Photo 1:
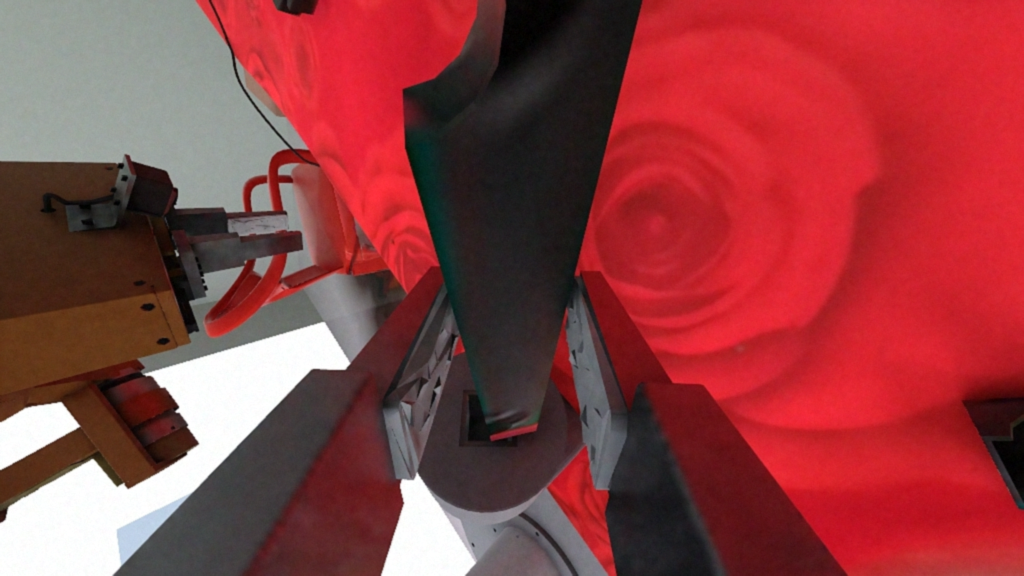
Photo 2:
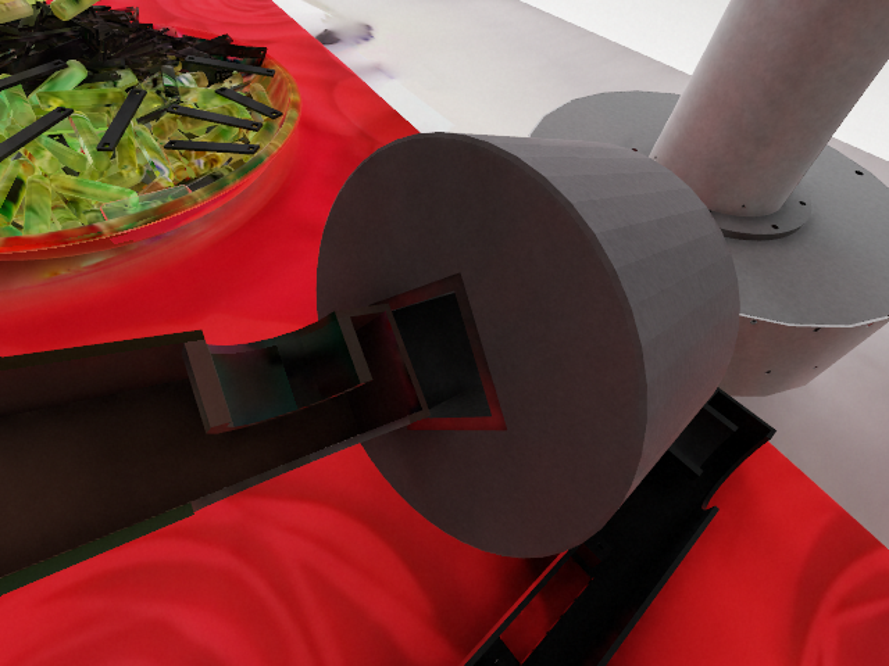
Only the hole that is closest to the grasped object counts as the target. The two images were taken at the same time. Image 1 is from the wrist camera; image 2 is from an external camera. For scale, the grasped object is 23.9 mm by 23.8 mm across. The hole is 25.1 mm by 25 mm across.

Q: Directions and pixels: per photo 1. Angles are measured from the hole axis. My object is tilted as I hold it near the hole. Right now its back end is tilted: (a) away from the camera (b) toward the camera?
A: b
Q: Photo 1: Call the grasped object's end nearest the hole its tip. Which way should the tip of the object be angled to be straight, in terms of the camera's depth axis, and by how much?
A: Toward the camera, 6°
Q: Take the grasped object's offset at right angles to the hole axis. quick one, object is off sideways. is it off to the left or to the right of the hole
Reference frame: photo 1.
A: to the right
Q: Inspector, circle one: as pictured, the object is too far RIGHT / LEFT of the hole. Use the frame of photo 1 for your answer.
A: Right
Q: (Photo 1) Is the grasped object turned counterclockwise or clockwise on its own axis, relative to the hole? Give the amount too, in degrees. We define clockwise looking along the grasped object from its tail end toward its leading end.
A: 11 deg counterclockwise
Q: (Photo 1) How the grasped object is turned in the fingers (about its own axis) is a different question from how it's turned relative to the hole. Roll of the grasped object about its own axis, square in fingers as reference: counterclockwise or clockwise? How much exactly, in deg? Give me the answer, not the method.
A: 15 deg counterclockwise
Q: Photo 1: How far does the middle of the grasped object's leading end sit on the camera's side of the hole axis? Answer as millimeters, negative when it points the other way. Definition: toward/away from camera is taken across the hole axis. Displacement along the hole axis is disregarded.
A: -1.1
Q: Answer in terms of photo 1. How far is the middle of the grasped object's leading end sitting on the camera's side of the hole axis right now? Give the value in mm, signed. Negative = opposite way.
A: -1.1
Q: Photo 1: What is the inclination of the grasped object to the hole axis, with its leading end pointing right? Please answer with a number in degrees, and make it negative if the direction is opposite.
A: +4
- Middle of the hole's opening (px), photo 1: [489, 416]
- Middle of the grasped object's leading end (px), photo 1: [509, 412]
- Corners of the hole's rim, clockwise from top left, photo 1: [467, 394], [511, 395], [512, 440], [464, 440]
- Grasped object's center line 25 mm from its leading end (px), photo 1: [508, 398]
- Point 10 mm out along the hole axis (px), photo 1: [489, 410]
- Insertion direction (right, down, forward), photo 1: [-0.07, 0.65, 0.76]
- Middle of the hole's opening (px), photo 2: [430, 361]
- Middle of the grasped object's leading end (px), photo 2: [375, 375]
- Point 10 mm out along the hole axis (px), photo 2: [394, 376]
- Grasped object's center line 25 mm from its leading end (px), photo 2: [265, 407]
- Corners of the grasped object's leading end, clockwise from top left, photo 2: [329, 343], [388, 303], [431, 415], [364, 439]
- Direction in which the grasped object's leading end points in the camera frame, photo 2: [0.66, -0.15, 0.74]
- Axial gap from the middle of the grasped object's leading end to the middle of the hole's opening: 7.1 mm
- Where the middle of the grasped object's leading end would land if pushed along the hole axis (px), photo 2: [400, 365]
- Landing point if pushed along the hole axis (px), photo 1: [508, 417]
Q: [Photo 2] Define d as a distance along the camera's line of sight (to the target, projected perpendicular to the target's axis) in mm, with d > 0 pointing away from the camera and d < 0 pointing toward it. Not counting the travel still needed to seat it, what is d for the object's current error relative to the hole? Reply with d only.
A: 10.5
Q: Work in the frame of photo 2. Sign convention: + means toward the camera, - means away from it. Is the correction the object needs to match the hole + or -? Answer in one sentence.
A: The correction is +.
